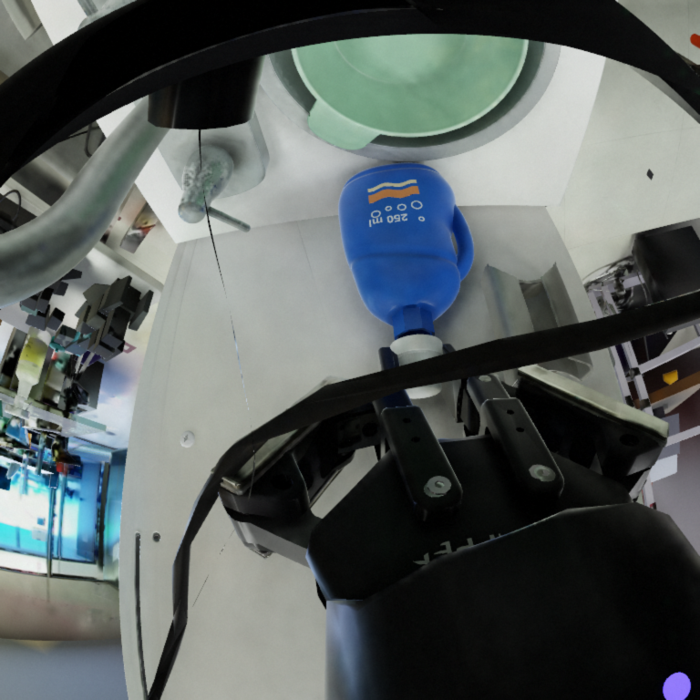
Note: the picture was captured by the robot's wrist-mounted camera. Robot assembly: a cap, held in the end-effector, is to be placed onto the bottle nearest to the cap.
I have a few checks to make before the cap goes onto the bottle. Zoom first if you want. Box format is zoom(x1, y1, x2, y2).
zoom(380, 320, 480, 420)
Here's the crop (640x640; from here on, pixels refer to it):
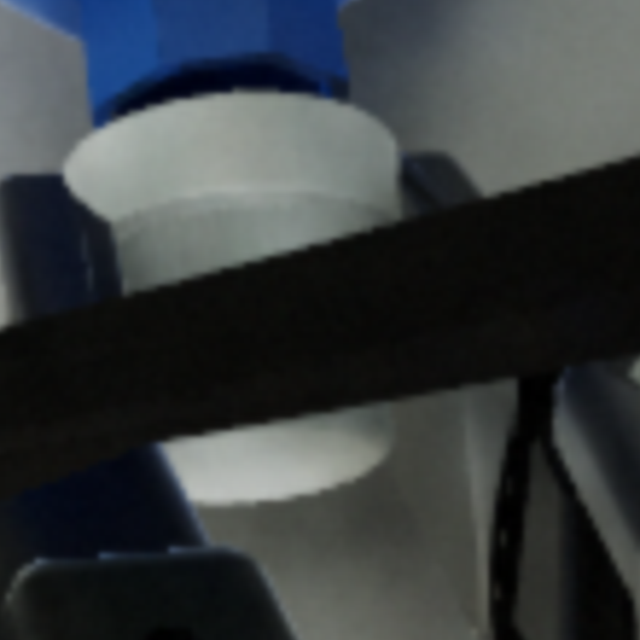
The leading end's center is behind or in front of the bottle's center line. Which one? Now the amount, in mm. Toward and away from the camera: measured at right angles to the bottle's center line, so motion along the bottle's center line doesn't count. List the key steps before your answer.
Leading end at (229, 162), bottle at (221, 120)
Gap along the axis ≈ 1.5 mm
Pushed straight on, it lands at (226, 145)
Its miss has a component of 25.2 px away from the viewer
Scale that way ≈ 6.34 px/mm
Offset = 25.2 / 6.34 = 4.0 mm
=> 4.0 mm behind
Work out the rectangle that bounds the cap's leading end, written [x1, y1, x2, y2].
[61, 85, 394, 229]
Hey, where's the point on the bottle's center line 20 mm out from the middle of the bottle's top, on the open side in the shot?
(254, 375)
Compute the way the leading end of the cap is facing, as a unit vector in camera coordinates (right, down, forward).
[-0.03, -0.91, 0.41]
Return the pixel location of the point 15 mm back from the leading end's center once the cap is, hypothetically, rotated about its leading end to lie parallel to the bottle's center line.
(253, 349)
